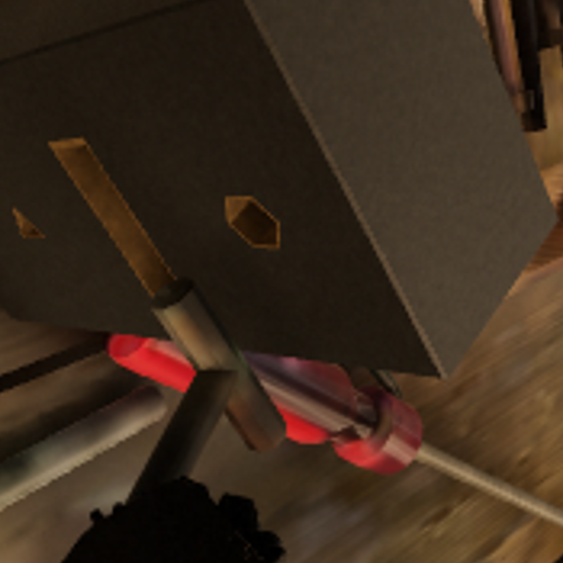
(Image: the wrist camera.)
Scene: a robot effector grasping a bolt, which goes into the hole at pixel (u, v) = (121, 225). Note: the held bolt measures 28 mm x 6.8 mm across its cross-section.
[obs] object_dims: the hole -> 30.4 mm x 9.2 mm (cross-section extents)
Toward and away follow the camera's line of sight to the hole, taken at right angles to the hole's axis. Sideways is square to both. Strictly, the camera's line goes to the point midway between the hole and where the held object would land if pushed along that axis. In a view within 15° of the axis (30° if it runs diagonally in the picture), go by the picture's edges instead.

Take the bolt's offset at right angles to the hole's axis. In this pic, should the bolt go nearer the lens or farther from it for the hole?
Farther

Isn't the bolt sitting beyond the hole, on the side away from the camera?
No

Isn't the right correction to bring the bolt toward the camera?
No

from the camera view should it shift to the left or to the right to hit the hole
to the left

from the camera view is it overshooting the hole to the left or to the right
to the right

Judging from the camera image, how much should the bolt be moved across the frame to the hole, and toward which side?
24.9 mm toward the left

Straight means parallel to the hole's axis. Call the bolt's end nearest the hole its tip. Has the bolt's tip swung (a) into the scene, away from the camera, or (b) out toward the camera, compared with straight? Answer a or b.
a

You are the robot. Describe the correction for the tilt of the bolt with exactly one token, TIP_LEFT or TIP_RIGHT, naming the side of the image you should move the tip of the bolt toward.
TIP_RIGHT
